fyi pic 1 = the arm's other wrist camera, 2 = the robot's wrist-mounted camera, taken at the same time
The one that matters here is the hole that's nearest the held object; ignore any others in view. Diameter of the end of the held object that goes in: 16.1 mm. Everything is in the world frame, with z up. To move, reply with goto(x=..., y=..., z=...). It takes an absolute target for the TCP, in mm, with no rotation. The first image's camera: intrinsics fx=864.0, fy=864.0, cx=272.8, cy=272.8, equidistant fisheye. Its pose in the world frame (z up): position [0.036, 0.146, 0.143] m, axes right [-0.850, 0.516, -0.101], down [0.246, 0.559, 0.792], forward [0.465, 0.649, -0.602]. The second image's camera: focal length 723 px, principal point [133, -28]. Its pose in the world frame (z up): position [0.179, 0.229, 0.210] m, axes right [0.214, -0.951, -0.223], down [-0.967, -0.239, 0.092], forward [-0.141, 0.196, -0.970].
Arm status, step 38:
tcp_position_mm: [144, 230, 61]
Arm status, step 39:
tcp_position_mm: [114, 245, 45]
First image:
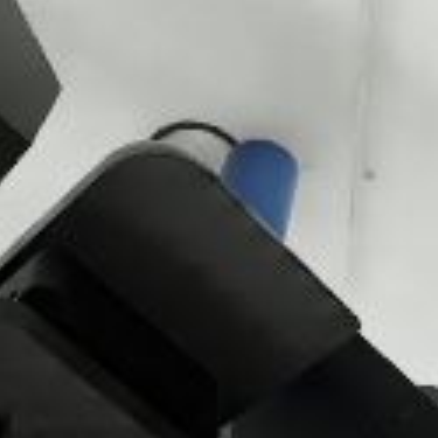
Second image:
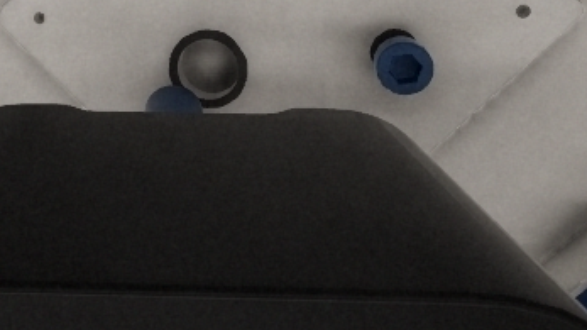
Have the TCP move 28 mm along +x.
goto(x=142, y=245, z=45)
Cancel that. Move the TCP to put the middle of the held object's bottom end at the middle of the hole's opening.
goto(x=127, y=239, z=41)
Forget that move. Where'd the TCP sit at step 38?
[144, 230, 61]
